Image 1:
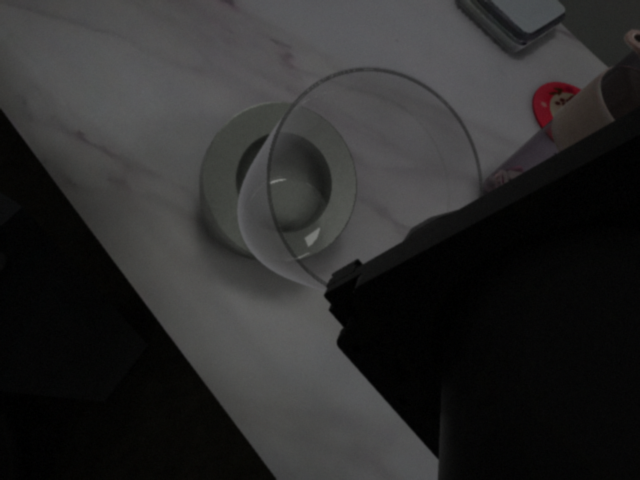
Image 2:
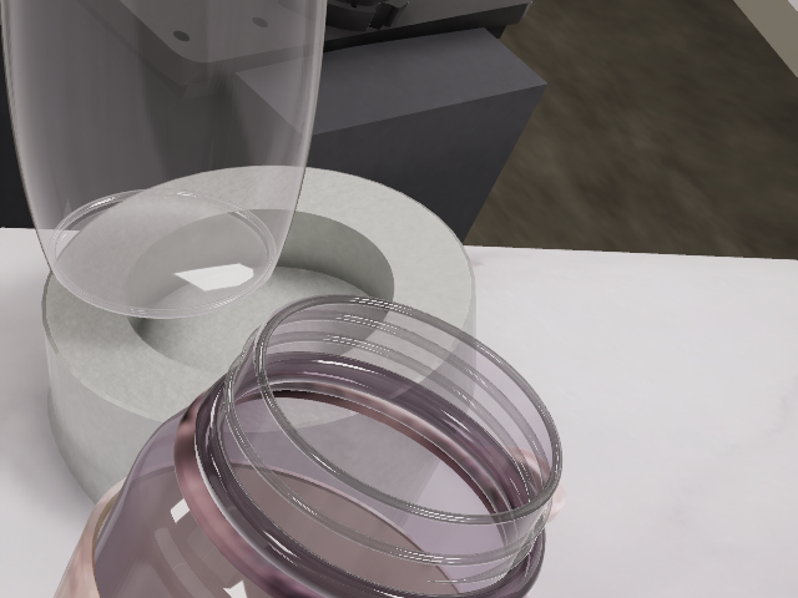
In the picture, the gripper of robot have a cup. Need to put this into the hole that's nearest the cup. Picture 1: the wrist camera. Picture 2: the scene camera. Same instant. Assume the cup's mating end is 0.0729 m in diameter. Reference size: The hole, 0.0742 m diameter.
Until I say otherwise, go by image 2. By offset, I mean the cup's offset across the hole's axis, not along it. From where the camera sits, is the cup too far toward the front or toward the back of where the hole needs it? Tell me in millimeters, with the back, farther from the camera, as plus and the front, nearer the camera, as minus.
+8 mm
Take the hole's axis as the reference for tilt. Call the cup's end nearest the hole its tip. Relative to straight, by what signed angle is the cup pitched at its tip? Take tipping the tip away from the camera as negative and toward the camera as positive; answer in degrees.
+4°
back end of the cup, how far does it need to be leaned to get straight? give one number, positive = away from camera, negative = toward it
-4°
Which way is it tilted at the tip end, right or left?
left
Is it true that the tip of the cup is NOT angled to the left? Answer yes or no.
no
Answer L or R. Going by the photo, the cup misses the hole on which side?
L
